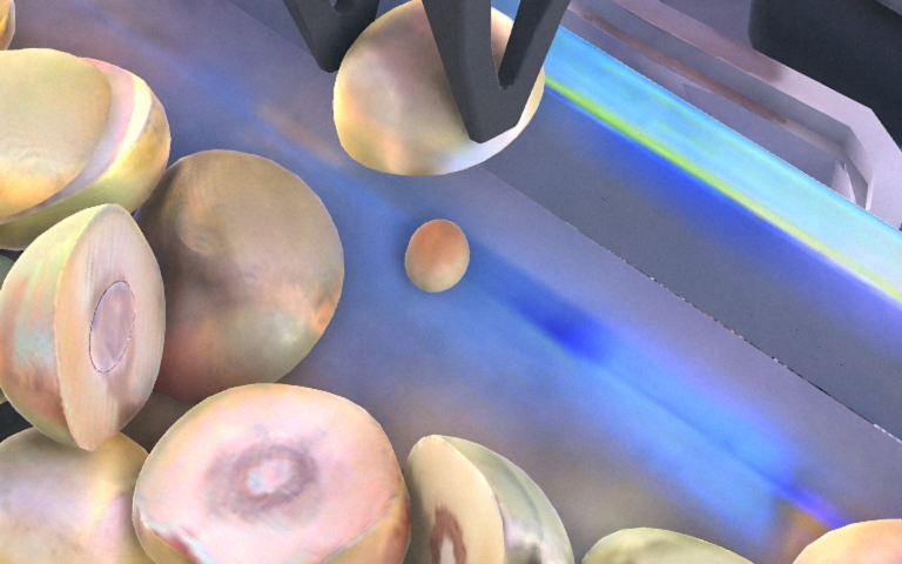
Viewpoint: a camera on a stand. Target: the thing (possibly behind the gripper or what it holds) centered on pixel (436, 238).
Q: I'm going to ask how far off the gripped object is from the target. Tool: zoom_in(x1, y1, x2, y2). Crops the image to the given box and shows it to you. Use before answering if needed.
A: zoom_in(240, 0, 640, 400)
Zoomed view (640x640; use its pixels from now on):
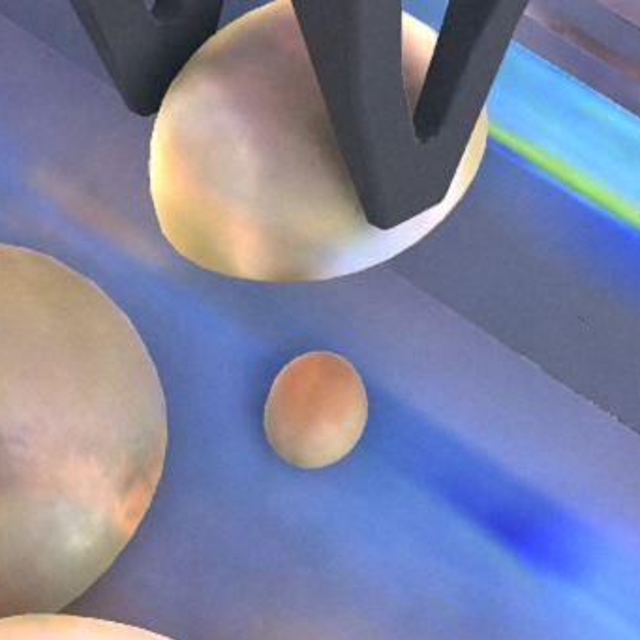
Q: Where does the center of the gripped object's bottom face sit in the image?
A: [320, 160]
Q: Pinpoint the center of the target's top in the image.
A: [315, 382]
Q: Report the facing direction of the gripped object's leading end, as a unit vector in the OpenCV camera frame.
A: [0.24, 0.65, 0.72]
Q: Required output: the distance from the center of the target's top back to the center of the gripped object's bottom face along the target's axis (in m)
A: 0.0523
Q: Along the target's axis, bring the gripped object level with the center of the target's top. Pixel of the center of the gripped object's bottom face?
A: [323, 359]
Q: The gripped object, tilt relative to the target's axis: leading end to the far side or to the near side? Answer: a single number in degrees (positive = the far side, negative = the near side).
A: -6
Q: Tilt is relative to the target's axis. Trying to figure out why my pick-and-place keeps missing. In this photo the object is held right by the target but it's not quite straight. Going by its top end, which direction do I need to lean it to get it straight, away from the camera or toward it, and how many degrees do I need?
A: Toward the camera, 6°
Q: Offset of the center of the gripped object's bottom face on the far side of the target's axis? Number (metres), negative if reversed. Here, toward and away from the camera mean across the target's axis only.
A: +0.0049
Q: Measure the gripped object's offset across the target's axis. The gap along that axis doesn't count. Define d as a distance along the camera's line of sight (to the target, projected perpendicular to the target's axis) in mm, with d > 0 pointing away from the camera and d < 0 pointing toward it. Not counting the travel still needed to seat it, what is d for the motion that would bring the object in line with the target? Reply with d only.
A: -4.9
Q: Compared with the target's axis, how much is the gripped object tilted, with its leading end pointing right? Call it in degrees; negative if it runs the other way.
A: +14
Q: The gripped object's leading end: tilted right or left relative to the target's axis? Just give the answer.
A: Right
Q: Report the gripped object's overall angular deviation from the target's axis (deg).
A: 15
